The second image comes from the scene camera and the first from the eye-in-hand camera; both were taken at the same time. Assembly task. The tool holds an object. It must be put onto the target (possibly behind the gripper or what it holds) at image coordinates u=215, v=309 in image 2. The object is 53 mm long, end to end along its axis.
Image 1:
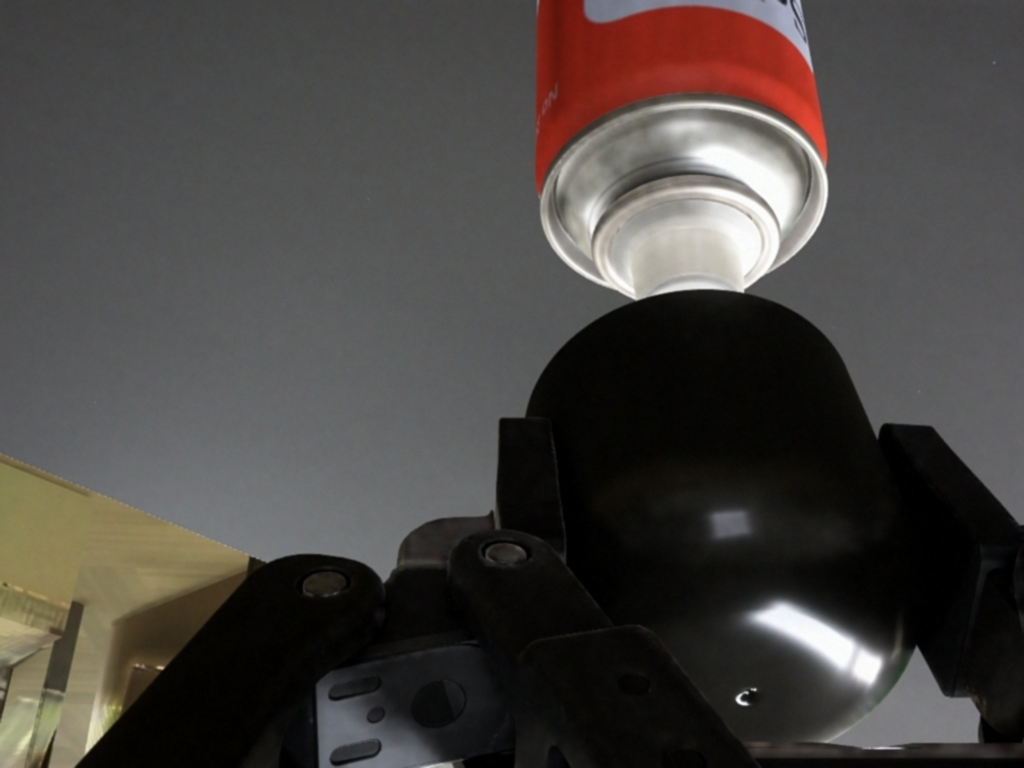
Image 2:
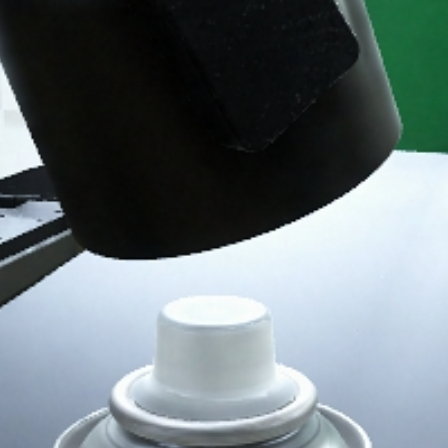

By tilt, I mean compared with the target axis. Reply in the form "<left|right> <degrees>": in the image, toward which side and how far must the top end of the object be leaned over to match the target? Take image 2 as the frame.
right 19.0
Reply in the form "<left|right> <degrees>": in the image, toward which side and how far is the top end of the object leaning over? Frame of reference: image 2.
left 19.0
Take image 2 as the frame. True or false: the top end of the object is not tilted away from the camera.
True
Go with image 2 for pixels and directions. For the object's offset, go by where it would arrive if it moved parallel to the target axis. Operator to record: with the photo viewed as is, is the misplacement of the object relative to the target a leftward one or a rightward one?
Rightward
